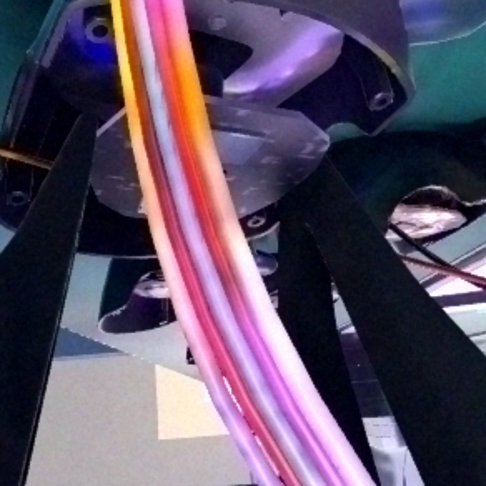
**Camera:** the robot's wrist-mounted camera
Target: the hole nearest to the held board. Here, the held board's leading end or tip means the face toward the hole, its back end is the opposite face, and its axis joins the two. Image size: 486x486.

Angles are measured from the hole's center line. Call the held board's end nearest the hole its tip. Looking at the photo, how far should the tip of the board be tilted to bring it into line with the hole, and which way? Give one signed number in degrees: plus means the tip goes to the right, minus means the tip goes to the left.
-7°

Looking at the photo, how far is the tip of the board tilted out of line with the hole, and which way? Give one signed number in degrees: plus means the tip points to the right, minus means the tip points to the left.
7°
